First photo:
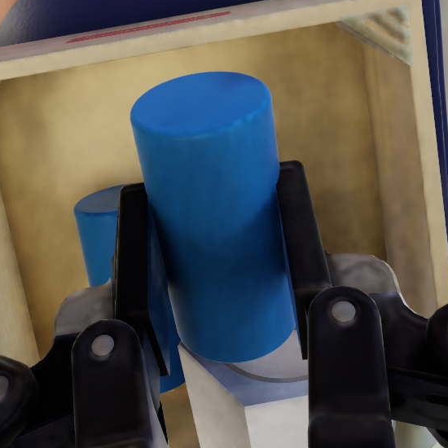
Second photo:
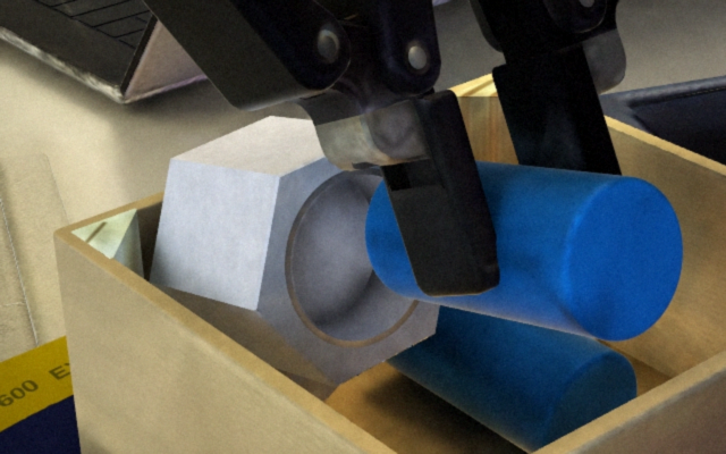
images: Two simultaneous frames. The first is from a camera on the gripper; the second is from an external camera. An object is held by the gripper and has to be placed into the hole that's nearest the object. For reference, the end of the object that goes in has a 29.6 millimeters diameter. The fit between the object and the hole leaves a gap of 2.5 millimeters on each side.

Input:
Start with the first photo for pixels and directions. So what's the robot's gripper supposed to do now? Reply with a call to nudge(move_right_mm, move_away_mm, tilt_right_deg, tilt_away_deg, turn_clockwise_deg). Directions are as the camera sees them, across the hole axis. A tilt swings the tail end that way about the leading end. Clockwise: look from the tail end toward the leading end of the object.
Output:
nudge(11.1, 3.9, 0, 1, 0)

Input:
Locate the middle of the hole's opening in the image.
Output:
x=283, y=325

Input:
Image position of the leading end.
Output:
x=236, y=319

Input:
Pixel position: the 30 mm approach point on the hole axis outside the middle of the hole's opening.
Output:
x=269, y=227

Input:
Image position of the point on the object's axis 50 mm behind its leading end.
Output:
x=206, y=141

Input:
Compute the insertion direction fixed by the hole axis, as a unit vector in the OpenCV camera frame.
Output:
[0.17, 0.88, 0.44]

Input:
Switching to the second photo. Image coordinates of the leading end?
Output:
x=420, y=227

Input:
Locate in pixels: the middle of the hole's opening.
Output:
x=360, y=258

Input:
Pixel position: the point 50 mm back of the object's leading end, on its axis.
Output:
x=588, y=254

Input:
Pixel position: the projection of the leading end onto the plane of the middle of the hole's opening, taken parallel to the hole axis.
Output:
x=398, y=223

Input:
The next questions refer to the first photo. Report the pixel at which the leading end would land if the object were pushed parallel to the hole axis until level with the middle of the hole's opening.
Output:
x=240, y=342
